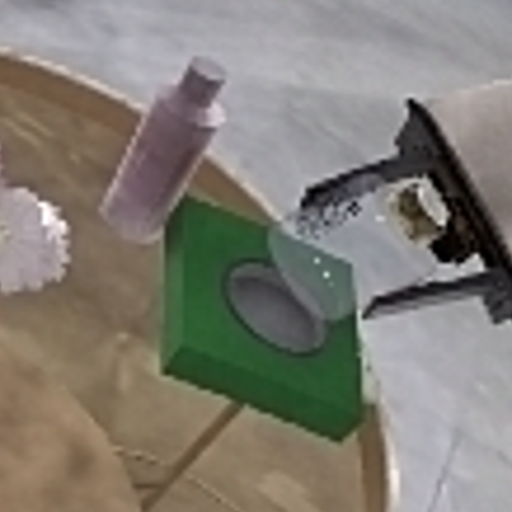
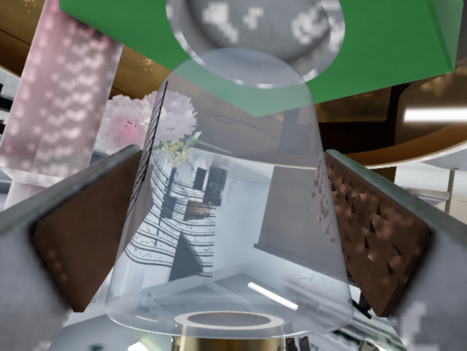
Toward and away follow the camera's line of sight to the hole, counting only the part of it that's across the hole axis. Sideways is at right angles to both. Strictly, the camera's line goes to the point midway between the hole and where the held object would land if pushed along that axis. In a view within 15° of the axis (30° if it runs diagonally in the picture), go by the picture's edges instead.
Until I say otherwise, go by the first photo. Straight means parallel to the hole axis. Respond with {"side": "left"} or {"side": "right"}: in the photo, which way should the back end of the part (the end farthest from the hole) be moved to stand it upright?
{"side": "left"}
